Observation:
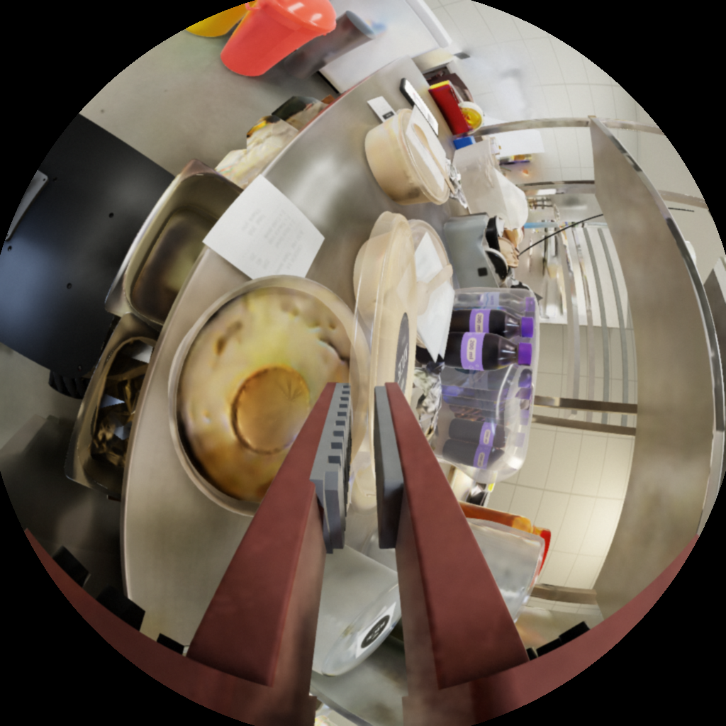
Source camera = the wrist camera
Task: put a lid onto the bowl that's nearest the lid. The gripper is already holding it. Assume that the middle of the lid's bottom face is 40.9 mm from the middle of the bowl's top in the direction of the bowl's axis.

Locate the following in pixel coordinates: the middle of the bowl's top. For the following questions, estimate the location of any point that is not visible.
(298, 404)
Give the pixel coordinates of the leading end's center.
(393, 355)
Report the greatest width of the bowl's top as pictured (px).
246 px
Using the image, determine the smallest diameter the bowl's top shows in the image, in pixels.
201 px
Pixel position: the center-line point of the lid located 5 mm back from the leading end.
(402, 355)
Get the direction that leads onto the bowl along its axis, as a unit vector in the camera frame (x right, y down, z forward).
[-0.78, -0.07, 0.62]
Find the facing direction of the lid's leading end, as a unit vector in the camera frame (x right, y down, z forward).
[-0.96, -0.08, 0.27]
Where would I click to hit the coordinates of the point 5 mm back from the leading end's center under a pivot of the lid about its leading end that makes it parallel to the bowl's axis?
(401, 355)
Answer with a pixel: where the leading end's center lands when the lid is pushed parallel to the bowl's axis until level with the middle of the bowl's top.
(339, 351)
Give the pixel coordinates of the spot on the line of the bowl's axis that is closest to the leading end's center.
(352, 420)
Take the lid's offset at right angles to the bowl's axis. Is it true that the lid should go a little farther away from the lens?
No
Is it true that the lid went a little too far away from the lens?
Yes
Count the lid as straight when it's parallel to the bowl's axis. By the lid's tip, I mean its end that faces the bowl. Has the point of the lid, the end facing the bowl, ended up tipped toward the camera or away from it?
Toward the camera
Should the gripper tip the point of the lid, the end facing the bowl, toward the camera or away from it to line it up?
Away from it
